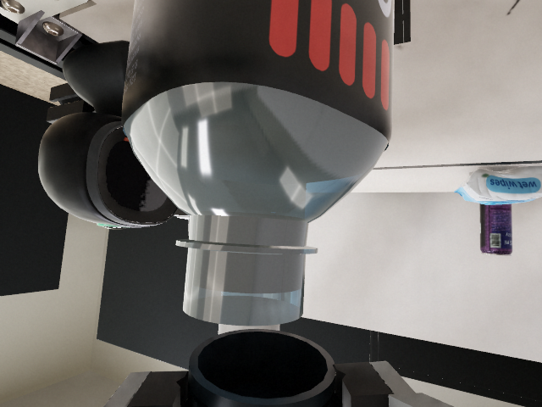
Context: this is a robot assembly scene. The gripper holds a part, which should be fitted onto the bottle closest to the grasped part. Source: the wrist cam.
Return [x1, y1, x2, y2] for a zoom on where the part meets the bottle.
[110, 137, 380, 407]
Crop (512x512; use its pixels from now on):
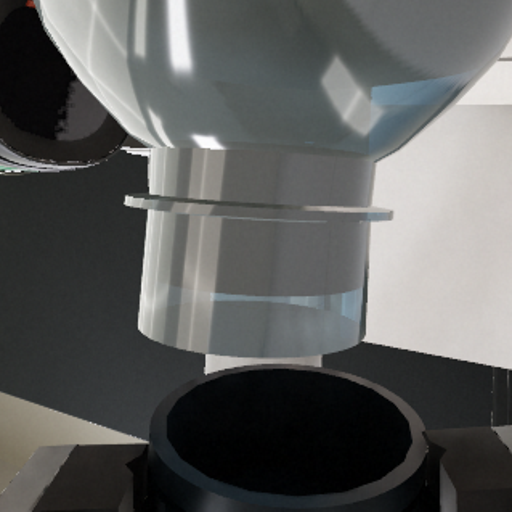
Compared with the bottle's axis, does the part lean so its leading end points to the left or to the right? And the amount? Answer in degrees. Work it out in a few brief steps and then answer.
Leading end at (289, 418)
10 mm back along its center line: (285, 487)
If it were straight, that would be at (285, 491)
The difference has a component of 0.5 px to the right
At about 6.98 px/mm, that's 0.5 / 6.98 = 0.1 mm
Its tail end leans asin(0.1 / 10) = 1° that way, so its leading end points to the left
Final answer: 1 degree left
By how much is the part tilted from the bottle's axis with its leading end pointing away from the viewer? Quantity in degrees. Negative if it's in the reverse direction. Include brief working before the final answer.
Leading end at (289, 418)
10 mm back along its center line: (285, 487)
If it were straight, that would be at (285, 491)
The difference has a component of 3.6 px away from the viewer
At about 3.71 px/mm, that's 3.6 / 3.71 = 1.0 mm
Its tail end leans asin(1.0 / 10) = 6° that way, so its leading end points toward the viewer
Final answer: -6
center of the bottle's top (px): (253, 324)
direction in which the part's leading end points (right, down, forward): [0.06, -1.00, 0.00]
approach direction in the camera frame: [0.06, -0.99, 0.10]
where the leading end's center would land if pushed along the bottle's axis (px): (295, 326)
